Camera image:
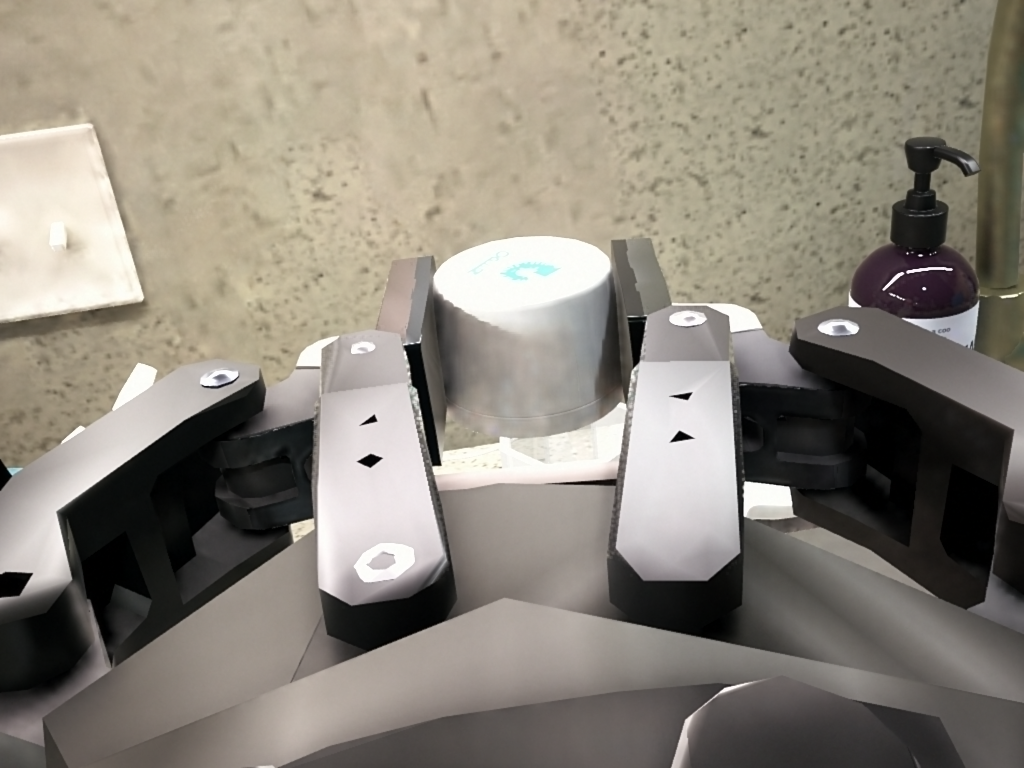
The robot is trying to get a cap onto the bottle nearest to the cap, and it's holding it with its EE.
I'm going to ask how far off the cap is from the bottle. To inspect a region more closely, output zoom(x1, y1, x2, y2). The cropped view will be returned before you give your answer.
zoom(360, 200, 710, 550)
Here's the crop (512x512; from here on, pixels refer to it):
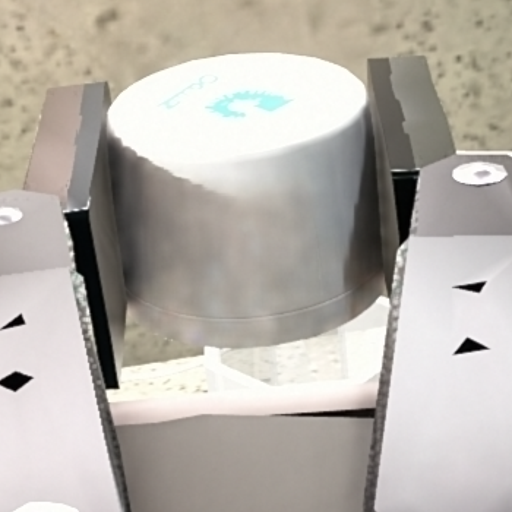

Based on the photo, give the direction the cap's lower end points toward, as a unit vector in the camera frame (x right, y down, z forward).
[0.10, 0.87, 0.48]

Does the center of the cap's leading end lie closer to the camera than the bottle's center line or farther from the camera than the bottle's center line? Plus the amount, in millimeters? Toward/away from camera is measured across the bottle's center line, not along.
Closer, 2.0 mm

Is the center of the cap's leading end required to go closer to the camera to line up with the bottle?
No

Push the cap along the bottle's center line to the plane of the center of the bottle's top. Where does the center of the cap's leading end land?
(261, 347)

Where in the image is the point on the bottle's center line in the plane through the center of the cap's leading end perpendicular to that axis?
(300, 266)

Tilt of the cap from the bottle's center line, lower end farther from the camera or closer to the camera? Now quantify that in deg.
Farther, 1°

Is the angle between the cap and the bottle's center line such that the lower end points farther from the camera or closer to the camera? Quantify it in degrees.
Farther, 1°

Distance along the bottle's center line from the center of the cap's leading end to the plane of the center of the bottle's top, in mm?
9.7 mm

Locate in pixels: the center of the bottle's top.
(306, 335)

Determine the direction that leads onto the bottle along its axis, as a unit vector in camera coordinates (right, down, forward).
[0.10, 0.88, 0.47]

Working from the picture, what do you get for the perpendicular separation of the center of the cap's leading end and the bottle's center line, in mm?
6.1 mm
